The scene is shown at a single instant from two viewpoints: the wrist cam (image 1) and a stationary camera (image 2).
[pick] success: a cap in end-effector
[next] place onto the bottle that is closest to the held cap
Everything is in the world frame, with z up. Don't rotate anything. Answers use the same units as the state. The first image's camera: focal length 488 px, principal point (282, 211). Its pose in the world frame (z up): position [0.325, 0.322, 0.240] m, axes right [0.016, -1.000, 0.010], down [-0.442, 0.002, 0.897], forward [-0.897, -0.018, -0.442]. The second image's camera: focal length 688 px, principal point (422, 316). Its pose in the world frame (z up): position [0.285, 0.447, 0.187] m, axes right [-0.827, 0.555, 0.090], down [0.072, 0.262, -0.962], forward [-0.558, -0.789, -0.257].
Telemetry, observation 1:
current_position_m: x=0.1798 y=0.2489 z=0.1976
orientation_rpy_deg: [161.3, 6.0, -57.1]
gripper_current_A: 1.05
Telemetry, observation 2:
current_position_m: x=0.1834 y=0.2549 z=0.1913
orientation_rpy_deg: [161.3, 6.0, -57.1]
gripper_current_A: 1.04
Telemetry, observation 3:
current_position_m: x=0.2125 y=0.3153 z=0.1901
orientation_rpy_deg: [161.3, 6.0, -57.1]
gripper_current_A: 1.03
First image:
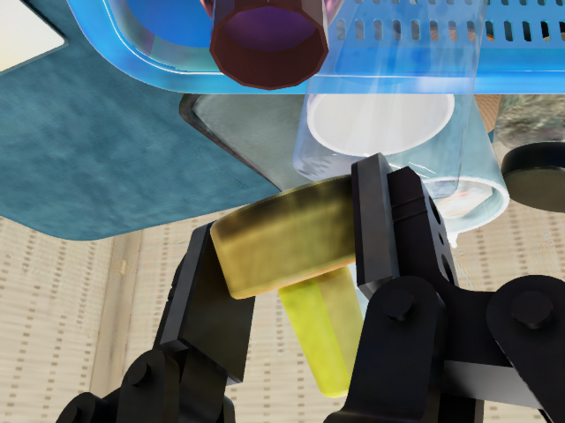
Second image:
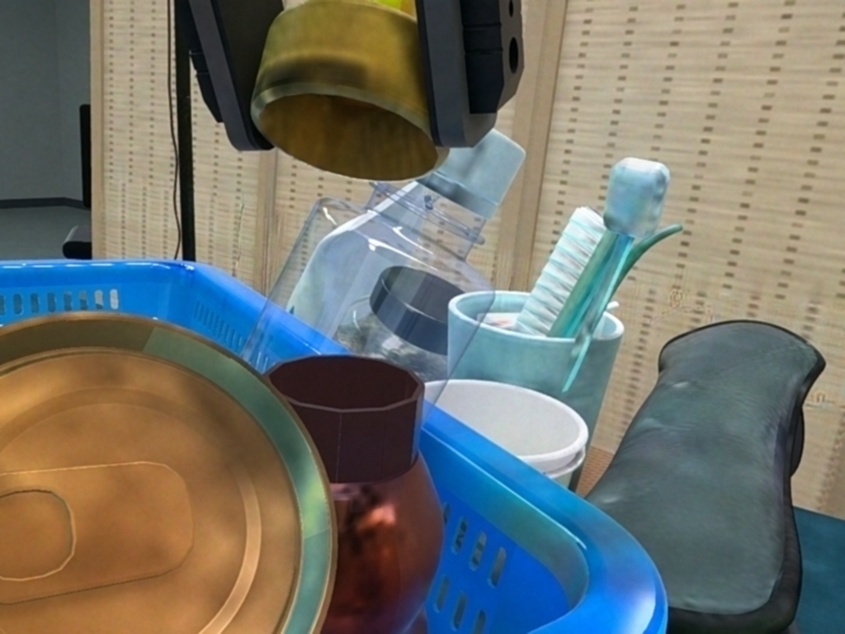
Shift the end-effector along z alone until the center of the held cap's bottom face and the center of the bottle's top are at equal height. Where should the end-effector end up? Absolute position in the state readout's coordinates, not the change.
x=0.2125 y=0.3153 z=0.1402
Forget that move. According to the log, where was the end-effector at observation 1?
x=0.1798 y=0.2489 z=0.1976
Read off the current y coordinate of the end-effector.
0.3153
